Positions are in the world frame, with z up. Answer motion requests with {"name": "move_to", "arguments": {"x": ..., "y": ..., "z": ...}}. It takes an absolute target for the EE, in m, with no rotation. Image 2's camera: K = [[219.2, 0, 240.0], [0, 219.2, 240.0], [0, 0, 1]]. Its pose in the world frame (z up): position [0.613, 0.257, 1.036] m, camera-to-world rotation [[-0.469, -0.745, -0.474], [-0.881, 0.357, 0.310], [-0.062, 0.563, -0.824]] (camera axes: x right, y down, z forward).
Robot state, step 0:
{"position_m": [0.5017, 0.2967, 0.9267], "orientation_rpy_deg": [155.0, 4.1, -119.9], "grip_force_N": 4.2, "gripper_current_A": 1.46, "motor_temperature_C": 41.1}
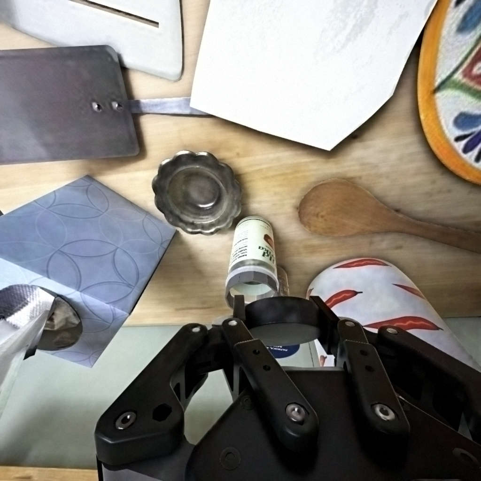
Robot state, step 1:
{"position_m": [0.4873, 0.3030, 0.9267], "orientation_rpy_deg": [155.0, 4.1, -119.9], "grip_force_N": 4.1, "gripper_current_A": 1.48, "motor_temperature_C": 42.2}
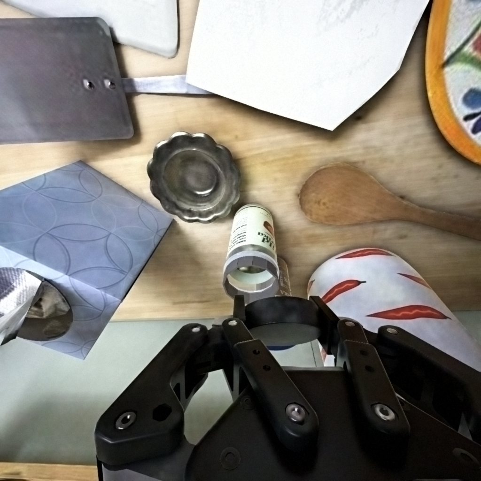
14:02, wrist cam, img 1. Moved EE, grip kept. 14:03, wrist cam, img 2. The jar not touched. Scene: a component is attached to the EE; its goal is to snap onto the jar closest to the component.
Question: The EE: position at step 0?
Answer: [0.5017, 0.2967, 0.9267]
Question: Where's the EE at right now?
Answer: [0.4873, 0.3030, 0.9267]
